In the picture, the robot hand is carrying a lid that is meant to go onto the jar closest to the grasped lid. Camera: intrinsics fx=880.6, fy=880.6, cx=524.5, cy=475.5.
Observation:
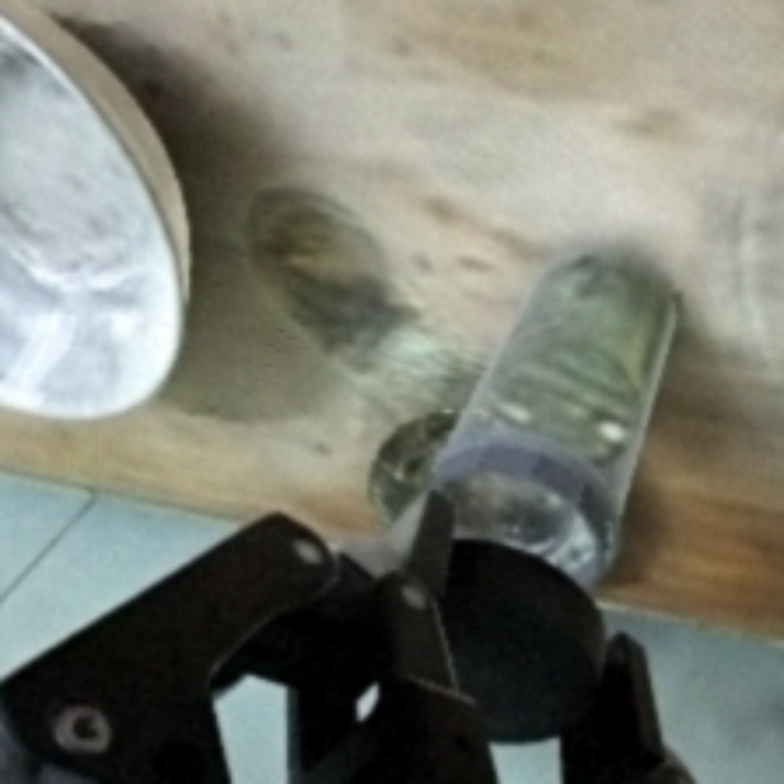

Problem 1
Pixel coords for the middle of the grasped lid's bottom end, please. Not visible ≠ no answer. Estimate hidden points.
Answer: (490, 625)
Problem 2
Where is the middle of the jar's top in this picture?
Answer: (508, 542)
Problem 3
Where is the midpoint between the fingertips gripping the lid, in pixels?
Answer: (510, 591)
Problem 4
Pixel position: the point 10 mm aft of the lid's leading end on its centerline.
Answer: (478, 661)
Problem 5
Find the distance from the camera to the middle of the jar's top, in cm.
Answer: 20.1 cm
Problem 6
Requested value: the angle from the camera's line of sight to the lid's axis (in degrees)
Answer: 51
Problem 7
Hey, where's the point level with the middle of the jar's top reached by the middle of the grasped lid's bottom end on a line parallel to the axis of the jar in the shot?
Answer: (515, 556)
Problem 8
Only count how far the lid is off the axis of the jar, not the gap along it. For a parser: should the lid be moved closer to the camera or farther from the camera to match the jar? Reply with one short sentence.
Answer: It should be moved closer to the camera.
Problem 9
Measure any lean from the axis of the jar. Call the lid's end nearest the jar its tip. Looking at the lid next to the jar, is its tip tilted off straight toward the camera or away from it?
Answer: Its tip is tilted off away from the camera.
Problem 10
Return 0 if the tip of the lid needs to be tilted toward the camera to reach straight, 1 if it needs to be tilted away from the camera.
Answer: 0
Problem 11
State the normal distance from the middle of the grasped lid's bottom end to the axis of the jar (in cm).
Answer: 0.45
